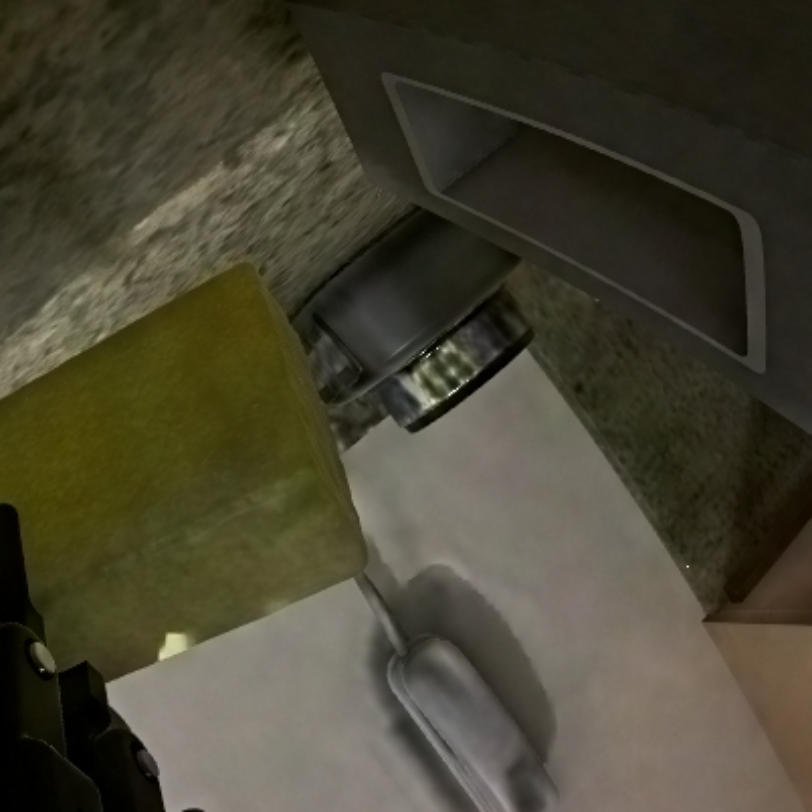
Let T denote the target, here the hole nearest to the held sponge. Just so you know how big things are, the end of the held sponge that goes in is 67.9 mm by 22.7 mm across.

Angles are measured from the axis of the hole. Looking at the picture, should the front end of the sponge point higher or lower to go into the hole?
higher
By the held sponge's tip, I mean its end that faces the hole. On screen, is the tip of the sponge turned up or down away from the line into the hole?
down
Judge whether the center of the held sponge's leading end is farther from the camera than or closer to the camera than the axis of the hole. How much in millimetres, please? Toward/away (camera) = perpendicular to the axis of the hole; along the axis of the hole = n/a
23.7 mm farther
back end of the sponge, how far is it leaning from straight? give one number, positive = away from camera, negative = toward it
+19°
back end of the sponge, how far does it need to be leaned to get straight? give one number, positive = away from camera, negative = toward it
-19°
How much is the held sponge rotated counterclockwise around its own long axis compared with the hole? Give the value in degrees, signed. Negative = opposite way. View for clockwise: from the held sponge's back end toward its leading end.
+9
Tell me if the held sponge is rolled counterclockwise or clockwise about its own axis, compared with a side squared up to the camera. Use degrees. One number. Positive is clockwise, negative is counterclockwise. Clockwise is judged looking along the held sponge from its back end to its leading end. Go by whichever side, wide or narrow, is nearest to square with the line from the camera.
+34
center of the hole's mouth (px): [559, 197]
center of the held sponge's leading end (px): [308, 388]
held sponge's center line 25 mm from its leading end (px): [180, 453]
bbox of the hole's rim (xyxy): [391, 77, 747, 360]
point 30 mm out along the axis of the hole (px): [426, 307]
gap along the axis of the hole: 46.6 mm
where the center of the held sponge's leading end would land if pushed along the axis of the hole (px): [501, 231]
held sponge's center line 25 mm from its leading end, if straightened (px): [192, 481]
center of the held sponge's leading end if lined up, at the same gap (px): [342, 375]
